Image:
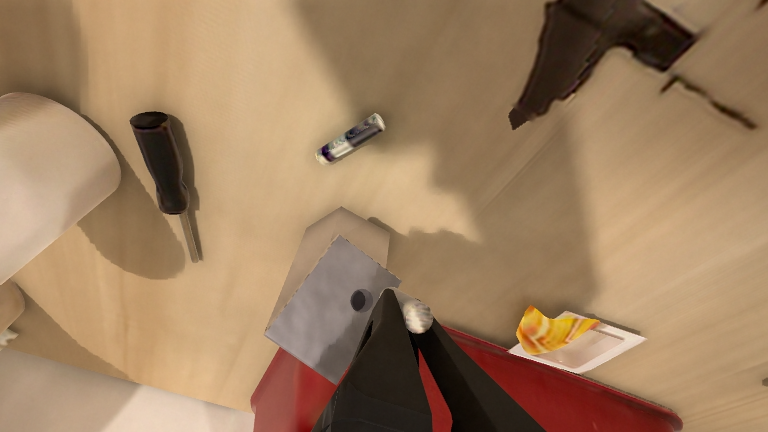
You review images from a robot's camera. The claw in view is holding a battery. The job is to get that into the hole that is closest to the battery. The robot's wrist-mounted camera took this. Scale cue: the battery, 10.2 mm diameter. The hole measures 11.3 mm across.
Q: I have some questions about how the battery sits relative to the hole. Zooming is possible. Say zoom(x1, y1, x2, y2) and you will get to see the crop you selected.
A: zoom(330, 240, 440, 350)
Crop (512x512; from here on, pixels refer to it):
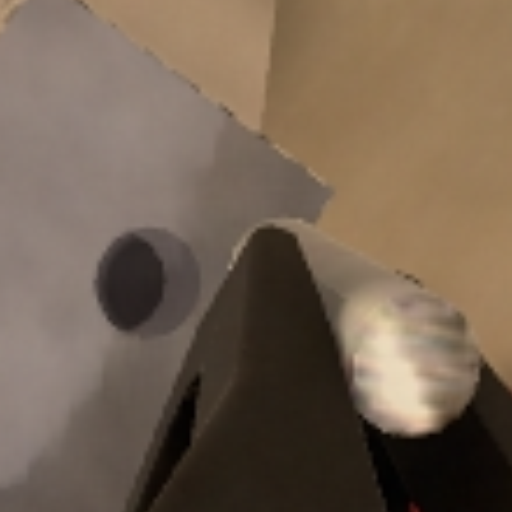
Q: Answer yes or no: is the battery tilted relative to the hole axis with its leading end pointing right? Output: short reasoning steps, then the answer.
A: Leading end at [277, 268]
30 mm back along its center line: [362, 327]
If it were straight, that would be at [387, 268]
The difference has a component of 24.6 px left
At about 11.55 px/mm, that's 24.6 / 11.55 = 2.1 mm
Its rear end leans asin(2.1 / 30) = 4° that way, so its leading end points right
Answer: yes
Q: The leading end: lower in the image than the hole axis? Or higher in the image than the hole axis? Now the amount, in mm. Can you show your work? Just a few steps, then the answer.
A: Leading end at [277, 268], hole at [148, 282]
Gap along the axis ≈ 14.5 mm
Pushed straight in, it lands at [237, 267]
Its miss has a component of 14.3 px toward the top of the picture
Scale that way ≈ 9.66 px/mm
Offset = 14.3 / 9.66 = 1.5 mm
Answer: higher, 1.5 mm
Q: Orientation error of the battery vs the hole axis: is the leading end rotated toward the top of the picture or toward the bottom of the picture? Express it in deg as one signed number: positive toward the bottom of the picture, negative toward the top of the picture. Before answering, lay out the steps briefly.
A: Leading end at [277, 268]
30 mm back along its center line: [362, 327]
If it were straight, that would be at [387, 268]
The difference has a component of 59.2 px toward the bottom of the picture
At about 12.7 px/mm, that's 59.2 / 12.7 = 4.7 mm
Its rear end leans asin(4.7 / 30) = 9° that way, so its leading end points toward the top of the picture
Answer: -9
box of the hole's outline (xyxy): [95, 227, 200, 337]
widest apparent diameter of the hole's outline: 112 px
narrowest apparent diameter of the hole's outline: 104 px
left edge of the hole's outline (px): [94, 282]
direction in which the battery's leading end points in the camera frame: [-0.21, 0.07, 0.98]
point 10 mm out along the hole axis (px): [170, 283]
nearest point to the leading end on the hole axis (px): [181, 283]
